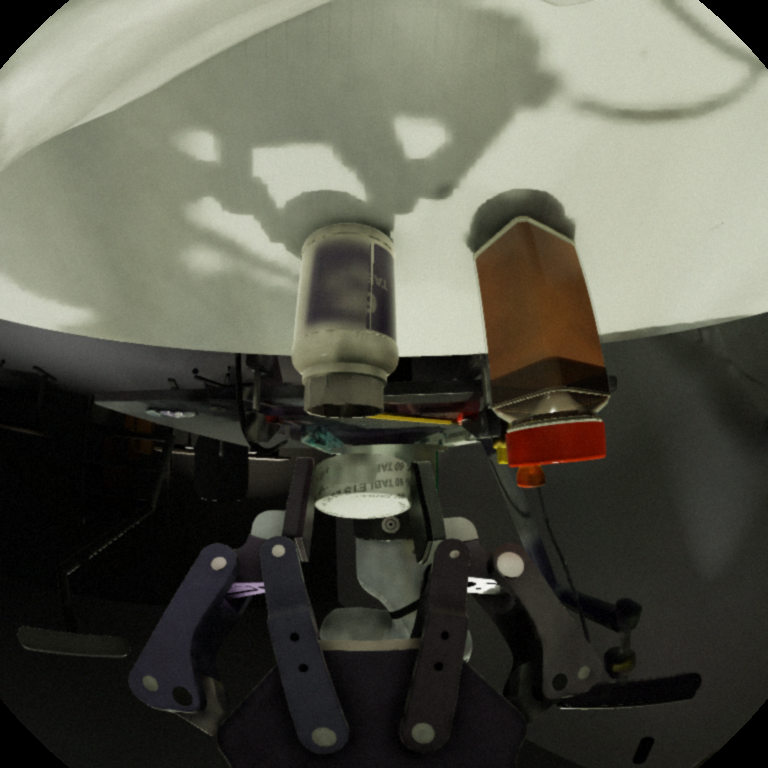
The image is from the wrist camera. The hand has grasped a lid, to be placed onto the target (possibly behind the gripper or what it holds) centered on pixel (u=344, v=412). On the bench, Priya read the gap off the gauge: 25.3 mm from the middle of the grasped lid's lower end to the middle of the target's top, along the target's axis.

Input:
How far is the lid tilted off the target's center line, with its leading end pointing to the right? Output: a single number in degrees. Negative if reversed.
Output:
1

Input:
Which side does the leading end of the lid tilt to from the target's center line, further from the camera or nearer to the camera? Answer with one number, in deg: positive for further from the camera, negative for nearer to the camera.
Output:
22

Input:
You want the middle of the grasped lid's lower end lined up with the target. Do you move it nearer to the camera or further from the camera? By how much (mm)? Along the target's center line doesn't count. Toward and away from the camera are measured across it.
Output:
Hard to tell from this view: somewhere between 5 mm nearer and 6 mm further. A closer look or another angle would help.
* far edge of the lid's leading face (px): [361, 488]
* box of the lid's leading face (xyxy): [314, 453, 410, 488]
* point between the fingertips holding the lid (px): [362, 471]
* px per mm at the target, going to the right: 2.4
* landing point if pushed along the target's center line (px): [362, 412]
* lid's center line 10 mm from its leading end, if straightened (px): [363, 496]
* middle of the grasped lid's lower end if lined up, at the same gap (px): [343, 472]
